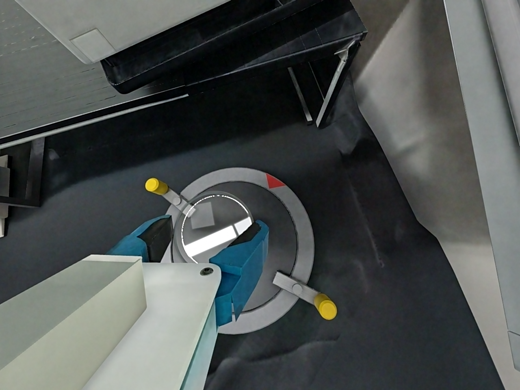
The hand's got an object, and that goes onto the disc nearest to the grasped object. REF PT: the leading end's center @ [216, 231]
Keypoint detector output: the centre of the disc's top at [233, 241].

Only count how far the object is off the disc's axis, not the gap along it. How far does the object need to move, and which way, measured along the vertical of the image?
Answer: 12.7 mm toward the bottom

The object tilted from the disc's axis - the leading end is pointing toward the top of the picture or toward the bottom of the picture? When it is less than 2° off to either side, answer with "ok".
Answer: up
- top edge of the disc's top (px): [235, 181]
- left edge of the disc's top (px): [172, 241]
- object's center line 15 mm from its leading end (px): [211, 232]
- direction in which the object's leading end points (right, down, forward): [0.08, 0.14, 0.99]
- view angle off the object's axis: 20°
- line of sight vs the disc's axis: 12°

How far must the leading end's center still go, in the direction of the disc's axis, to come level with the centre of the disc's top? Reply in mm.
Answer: Can't tell exactly from nearly end-on: probably 16 to 40 mm. A side view would settle it.
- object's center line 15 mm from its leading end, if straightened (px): [212, 230]
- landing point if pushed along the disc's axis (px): [222, 231]
